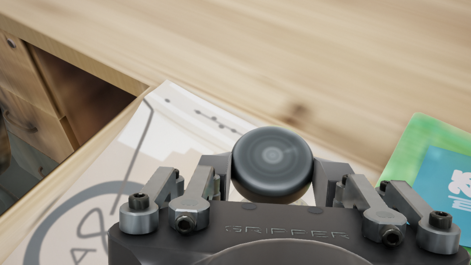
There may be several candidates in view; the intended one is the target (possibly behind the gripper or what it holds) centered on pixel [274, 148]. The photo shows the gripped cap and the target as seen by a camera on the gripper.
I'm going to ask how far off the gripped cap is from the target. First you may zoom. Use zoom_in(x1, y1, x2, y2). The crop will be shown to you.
zoom_in(140, 35, 370, 265)
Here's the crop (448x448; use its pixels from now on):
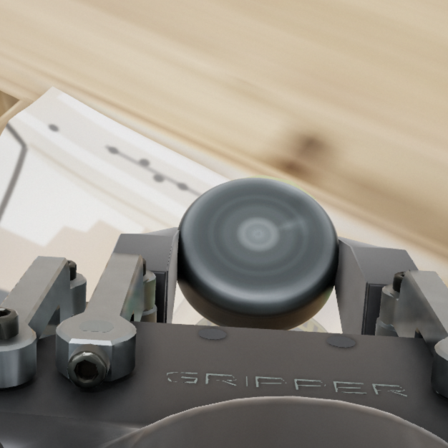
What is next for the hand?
Swing the gripped cap's upper end 3° to the left and 3° further from the camera, pivoting on its bottom. Move the gripped cap 1.5 mm to the right and 21.8 mm further from the camera. Then guide it straight on.
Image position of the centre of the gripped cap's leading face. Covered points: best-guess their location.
[254, 265]
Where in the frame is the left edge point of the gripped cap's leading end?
[174, 261]
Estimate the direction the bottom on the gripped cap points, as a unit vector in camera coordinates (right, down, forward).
[0.00, 0.63, 0.78]
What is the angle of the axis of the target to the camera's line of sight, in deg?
40
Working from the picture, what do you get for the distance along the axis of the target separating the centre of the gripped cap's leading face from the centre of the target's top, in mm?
8.9
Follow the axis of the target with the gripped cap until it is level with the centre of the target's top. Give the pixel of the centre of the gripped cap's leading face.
[254, 285]
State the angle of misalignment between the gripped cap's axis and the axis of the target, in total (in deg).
4
